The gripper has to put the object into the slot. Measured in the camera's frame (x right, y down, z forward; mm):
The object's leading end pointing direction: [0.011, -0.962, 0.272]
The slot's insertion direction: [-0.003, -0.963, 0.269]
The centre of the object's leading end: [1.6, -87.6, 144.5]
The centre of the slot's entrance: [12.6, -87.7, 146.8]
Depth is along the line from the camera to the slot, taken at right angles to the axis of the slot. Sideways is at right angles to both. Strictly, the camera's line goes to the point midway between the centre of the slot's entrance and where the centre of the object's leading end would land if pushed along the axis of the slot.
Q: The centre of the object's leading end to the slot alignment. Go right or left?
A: Right
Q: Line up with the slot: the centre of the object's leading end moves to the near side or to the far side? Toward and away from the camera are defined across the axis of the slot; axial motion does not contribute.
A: Far side
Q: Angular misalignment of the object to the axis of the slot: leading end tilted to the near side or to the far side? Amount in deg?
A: Far side, 0.2 degrees
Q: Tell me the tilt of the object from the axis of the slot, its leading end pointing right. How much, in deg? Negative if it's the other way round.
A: 0.8
